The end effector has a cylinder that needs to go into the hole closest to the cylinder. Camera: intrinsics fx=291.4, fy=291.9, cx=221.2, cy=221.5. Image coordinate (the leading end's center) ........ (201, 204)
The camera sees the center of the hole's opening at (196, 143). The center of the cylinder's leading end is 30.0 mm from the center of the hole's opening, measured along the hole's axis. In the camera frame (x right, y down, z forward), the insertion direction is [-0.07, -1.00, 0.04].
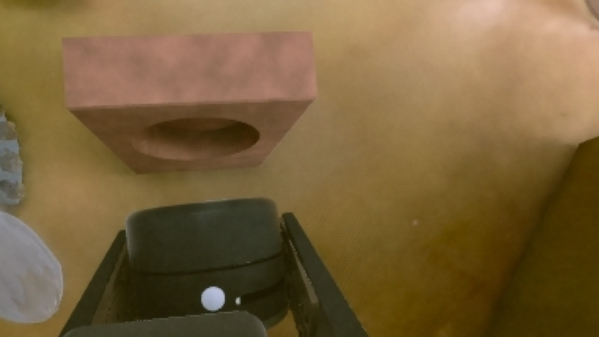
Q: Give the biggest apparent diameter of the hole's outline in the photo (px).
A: 129 px
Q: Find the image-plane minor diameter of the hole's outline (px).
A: 42 px
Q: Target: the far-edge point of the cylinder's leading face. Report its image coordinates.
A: (201, 206)
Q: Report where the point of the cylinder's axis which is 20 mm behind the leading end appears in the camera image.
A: (207, 257)
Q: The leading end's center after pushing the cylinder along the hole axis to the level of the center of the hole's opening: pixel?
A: (195, 126)
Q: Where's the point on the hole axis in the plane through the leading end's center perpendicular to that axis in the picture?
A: (201, 209)
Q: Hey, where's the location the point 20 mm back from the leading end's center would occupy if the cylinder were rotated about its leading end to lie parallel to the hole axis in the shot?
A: (205, 258)
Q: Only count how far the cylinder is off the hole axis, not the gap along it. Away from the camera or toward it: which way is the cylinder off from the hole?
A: toward
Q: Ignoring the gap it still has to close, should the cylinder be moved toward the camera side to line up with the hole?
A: No
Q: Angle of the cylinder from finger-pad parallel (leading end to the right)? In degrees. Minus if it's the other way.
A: 0
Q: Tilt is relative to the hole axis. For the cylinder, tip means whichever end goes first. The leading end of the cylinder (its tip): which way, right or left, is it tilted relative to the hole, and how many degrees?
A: Left, 2°
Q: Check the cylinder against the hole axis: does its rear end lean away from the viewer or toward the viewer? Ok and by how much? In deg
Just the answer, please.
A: Away, 4°
